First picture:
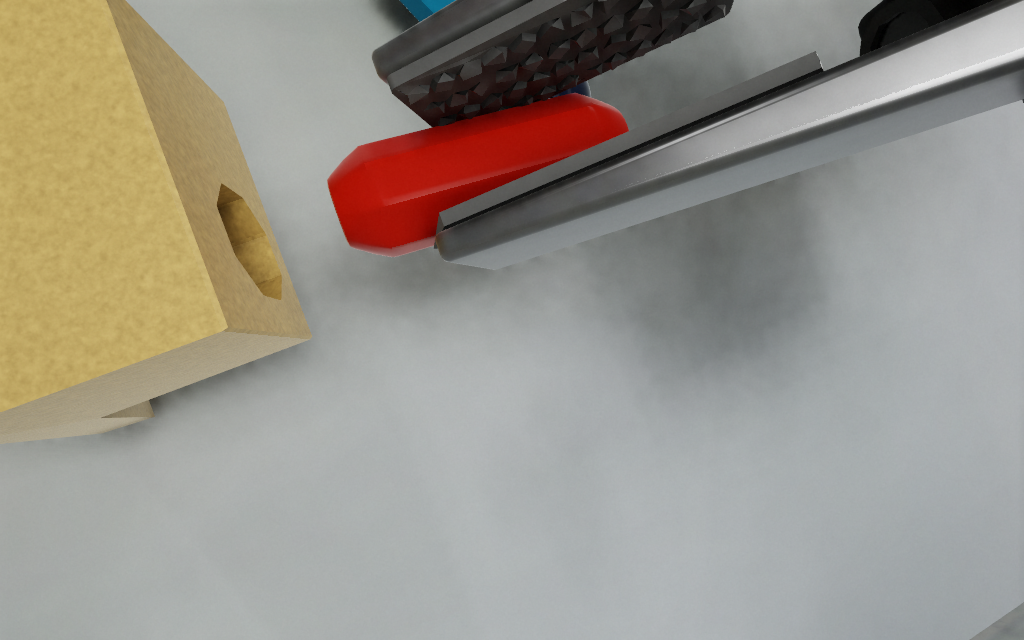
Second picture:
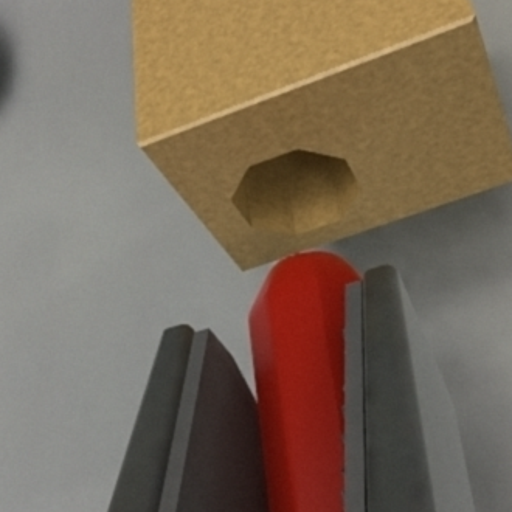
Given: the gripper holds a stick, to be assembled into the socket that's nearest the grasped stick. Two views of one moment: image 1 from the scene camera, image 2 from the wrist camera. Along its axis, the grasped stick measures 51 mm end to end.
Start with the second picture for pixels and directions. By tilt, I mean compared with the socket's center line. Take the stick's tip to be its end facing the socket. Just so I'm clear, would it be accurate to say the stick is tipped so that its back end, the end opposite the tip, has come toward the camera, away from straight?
No
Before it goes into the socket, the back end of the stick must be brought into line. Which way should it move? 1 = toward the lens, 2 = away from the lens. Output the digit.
1
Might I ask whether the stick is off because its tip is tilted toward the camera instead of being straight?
Yes
